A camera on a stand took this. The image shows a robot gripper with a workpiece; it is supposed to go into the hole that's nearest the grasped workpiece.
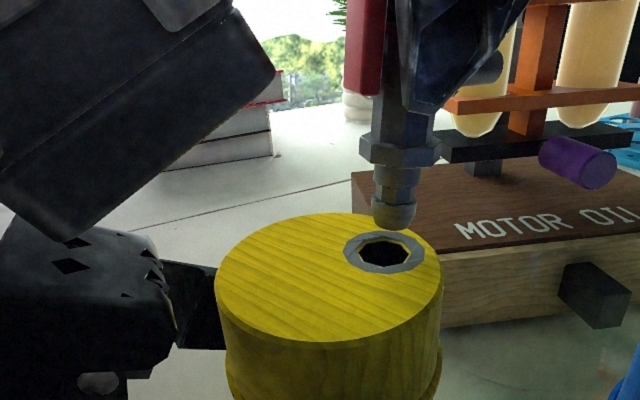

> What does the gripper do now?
Tilt the workpiece's top 4° left and 2° closer to the camera, pivoting on its lower end. Shift the workpiece 2.0 mm left and 3.1 mm closer to the camera. Then slide it straight in.
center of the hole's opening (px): (383, 250)
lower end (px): (391, 223)
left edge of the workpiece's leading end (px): (372, 221)
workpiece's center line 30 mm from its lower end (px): (403, 113)
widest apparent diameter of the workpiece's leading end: 38 px
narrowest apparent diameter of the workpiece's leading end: 16 px
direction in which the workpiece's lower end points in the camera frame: [-0.02, 0.92, 0.39]
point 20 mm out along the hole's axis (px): (384, 183)
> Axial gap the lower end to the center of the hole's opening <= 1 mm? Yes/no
no
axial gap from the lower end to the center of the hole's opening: 6.9 mm
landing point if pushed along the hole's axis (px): (390, 244)
